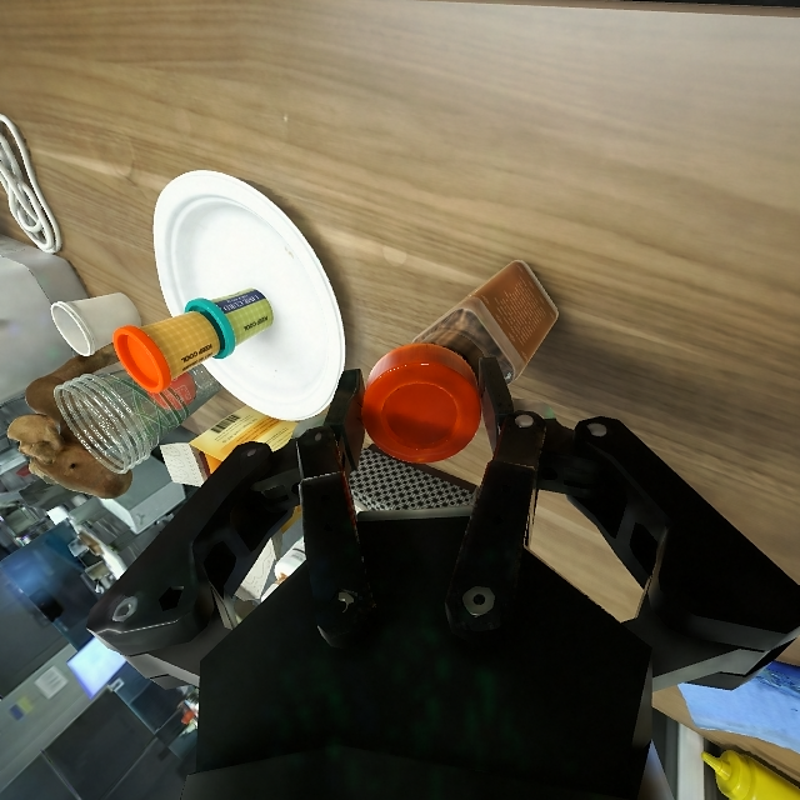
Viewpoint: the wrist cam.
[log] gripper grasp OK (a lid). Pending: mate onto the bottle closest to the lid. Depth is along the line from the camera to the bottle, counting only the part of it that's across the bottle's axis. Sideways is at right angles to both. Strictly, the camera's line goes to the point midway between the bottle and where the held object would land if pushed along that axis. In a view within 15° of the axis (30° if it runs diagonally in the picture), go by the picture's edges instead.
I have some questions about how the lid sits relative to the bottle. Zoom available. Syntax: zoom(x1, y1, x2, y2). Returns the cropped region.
zoom(330, 300, 500, 470)
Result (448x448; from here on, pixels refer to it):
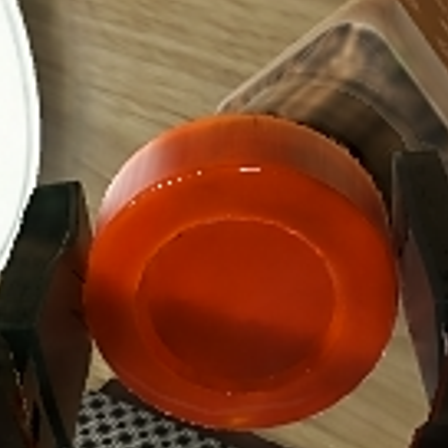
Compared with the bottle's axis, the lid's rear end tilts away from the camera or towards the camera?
towards
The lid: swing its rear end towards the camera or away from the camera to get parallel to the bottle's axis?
away
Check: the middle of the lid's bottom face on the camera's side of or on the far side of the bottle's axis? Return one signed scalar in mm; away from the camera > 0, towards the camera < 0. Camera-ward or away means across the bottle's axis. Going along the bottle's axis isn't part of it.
-2.8
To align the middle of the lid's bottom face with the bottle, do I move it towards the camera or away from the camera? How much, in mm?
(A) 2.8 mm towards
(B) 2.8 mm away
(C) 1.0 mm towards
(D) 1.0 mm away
B
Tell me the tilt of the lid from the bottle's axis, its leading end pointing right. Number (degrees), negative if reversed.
-19
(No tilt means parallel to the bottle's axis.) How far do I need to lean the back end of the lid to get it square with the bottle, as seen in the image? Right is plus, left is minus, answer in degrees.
-19°
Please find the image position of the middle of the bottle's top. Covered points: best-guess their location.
(290, 215)
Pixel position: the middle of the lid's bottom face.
(241, 251)
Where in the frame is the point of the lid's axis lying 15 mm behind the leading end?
(239, 304)
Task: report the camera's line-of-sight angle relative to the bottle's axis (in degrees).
39°
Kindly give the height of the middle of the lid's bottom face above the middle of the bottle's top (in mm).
17.7 mm
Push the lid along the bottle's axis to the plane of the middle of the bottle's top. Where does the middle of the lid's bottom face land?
(292, 198)
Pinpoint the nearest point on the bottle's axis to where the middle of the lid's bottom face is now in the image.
(240, 269)
